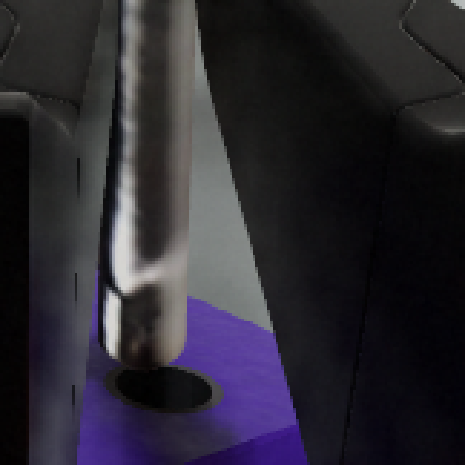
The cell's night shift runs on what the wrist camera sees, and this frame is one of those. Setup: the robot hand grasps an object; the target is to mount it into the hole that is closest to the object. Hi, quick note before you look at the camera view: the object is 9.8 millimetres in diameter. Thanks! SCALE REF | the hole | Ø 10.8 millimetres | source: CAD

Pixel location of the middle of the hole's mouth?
(163, 386)
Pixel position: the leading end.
(140, 352)
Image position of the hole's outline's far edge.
(163, 366)
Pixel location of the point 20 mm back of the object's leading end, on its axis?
(145, 184)
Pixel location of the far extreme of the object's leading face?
(141, 325)
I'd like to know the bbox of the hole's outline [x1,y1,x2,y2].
[114, 365, 212, 408]
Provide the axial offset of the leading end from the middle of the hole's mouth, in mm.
3
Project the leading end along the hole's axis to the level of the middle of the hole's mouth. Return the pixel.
(139, 381)
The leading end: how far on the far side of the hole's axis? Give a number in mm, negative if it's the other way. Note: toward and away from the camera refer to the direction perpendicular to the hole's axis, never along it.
+1
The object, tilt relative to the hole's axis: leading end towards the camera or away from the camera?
Away
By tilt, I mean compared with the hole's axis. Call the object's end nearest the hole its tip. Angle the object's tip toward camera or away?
toward
